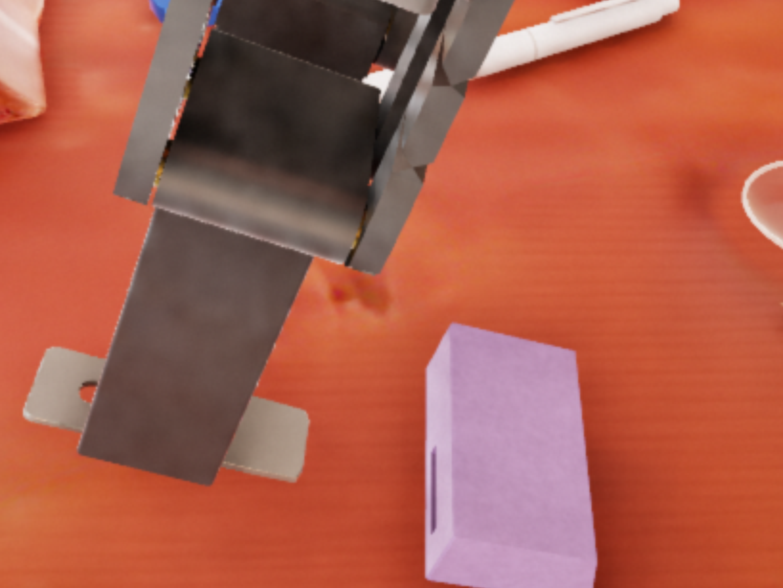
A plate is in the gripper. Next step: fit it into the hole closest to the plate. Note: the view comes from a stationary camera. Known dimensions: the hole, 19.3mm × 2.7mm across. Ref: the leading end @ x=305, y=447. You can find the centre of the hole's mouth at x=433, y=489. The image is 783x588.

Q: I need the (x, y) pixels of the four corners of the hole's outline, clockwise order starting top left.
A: x=435, y=444, x=436, y=528, x=431, y=535, x=431, y=452
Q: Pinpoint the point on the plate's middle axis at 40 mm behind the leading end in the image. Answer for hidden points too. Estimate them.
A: x=82, y=392
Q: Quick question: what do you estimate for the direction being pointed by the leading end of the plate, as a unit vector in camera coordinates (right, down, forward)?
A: [0.91, 0.28, 0.32]
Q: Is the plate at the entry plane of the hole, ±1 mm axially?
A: No
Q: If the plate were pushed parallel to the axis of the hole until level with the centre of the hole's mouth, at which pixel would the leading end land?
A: x=437, y=471
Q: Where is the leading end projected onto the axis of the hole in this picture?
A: x=301, y=464
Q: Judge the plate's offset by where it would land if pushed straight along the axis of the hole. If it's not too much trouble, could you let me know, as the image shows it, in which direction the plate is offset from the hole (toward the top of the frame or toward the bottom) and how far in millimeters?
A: Toward the top of the frame, 3.3 mm
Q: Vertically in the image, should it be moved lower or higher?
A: Lower
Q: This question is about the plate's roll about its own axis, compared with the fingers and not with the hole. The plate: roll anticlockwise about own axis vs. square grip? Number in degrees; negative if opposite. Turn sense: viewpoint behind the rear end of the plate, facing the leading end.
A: 2
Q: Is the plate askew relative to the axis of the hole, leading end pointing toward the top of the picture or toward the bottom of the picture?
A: Down
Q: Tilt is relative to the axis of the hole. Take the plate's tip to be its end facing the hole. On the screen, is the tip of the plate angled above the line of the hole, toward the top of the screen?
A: No
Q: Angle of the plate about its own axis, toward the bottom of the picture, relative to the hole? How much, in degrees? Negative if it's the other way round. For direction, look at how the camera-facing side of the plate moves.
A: -6
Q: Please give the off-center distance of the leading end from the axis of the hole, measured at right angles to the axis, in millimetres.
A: 3.3 mm
